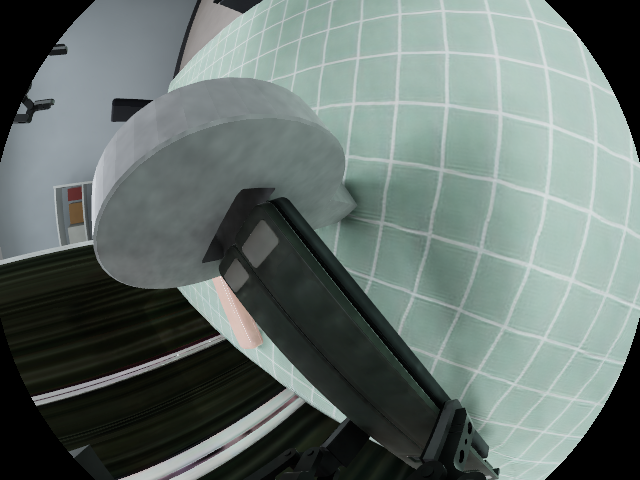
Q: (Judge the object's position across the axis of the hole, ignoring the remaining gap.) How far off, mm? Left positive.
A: -5 mm

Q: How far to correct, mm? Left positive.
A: 5 mm

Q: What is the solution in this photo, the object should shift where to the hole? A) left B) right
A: A

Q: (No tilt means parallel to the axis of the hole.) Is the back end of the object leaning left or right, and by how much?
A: Right, 10°

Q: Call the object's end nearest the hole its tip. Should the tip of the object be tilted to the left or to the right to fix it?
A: The tip should be tilted to the right.

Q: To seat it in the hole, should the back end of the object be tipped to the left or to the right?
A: left

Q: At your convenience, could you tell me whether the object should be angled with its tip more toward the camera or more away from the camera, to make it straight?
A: Away

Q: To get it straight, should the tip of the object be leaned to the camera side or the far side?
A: Lean it 6° to the far side.
